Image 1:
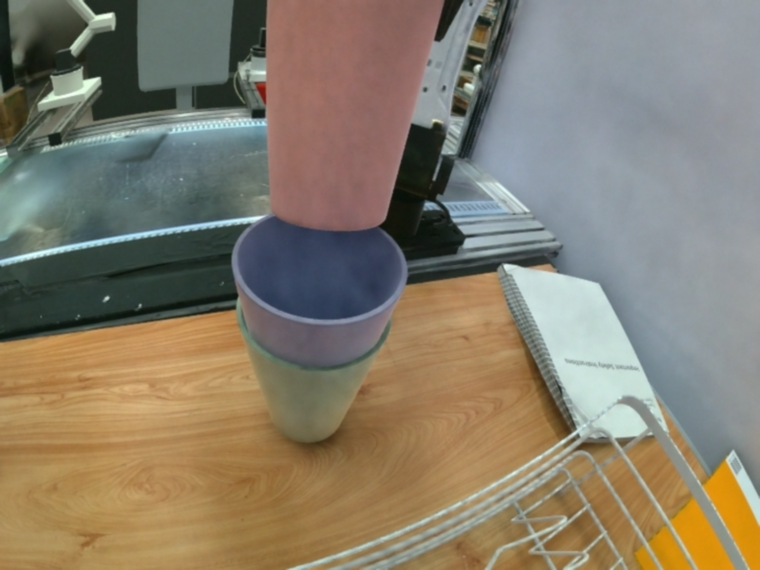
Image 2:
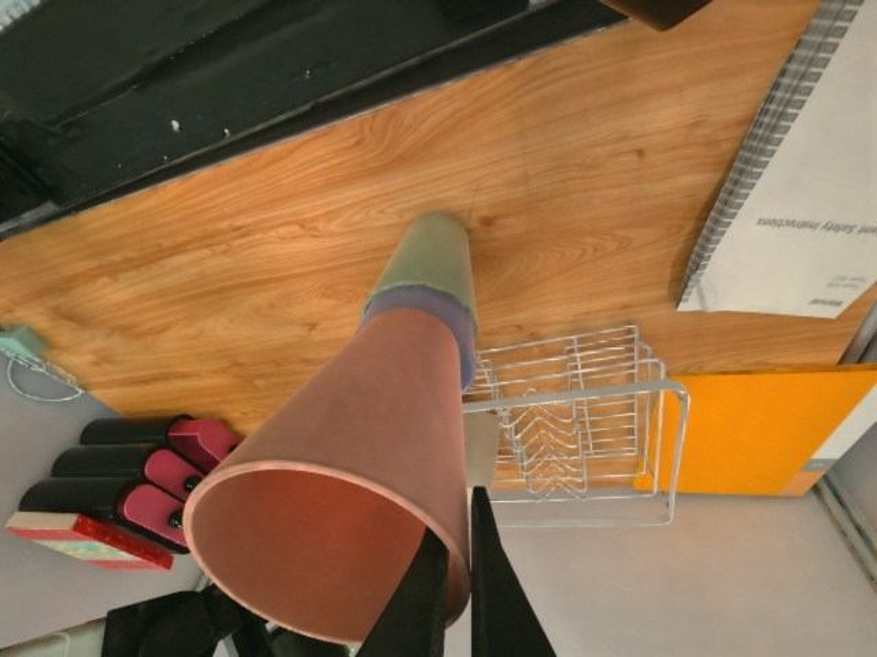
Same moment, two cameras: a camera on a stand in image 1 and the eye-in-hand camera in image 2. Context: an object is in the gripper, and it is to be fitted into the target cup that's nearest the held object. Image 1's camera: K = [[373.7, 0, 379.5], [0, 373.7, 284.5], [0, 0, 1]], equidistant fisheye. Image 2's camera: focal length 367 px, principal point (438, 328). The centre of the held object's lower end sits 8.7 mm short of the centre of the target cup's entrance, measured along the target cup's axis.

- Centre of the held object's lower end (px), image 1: (328, 213)
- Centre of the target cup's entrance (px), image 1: (320, 255)
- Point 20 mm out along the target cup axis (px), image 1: (324, 222)
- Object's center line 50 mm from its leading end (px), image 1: (338, 119)
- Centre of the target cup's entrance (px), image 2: (410, 367)
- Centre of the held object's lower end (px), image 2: (409, 352)
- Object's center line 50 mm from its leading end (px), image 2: (389, 404)
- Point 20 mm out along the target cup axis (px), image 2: (405, 391)
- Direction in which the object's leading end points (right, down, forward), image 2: [0.13, -0.45, 0.88]
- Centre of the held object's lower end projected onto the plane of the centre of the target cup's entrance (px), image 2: (411, 342)
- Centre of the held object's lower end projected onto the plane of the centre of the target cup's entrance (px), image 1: (326, 226)
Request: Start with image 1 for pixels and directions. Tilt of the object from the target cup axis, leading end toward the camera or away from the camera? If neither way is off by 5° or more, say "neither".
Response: Toward
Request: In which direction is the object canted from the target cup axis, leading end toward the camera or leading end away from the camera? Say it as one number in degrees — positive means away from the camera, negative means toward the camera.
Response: -16.7
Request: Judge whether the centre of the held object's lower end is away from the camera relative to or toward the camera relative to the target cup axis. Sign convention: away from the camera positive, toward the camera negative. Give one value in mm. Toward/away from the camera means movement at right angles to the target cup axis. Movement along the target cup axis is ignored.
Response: 25
